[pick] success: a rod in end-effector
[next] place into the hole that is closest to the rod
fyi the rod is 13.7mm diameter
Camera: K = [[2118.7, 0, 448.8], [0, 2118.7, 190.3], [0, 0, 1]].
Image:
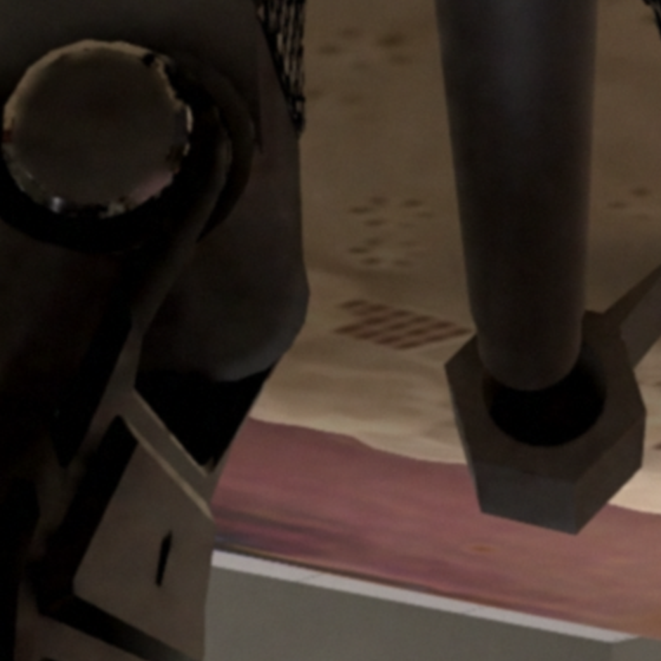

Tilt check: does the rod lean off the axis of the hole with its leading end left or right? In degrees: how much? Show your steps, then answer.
Leading end at (529, 342)
50 mm back along its center line: (523, 190)
If it were straight, that would be at (516, 183)
The difference has a component of 6.2 px right
At about 9.73 px/mm, that's 6.2 / 9.73 = 0.6 mm
Its tail end leans asin(0.6 / 50) = 1° that way, so its leading end points left
Answer: 1° left

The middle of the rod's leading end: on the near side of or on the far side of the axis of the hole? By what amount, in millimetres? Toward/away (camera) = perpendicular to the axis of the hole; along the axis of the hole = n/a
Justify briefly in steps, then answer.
Leading end at (529, 342), hole at (544, 386)
Gap along the axis ≈ 9.7 mm
Pushed straight in, it lands at (530, 367)
Its miss has a component of 19.6 px to the far side
Scale that way ≈ 7.43 px/mm
Offset = 19.6 / 7.43 = 2.6 mm
Answer: 2.6 mm to the far side

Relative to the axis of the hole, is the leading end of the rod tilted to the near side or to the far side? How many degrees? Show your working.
If it were straight, the rod would be seen about 19° from end-on
It's seen about 18° from end-on
Its tail end leans 19 - 18 = 1° to the near side, so its leading end points to the far side
Answer: 1° to the far side

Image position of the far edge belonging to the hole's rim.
(540, 326)

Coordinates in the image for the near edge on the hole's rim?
(548, 446)

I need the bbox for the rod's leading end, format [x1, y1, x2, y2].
[477, 294, 580, 392]

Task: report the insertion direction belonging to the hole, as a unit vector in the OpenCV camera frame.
[0.06, 0.39, 0.92]

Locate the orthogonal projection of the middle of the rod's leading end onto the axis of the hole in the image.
(543, 362)

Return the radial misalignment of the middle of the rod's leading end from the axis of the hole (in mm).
3.1
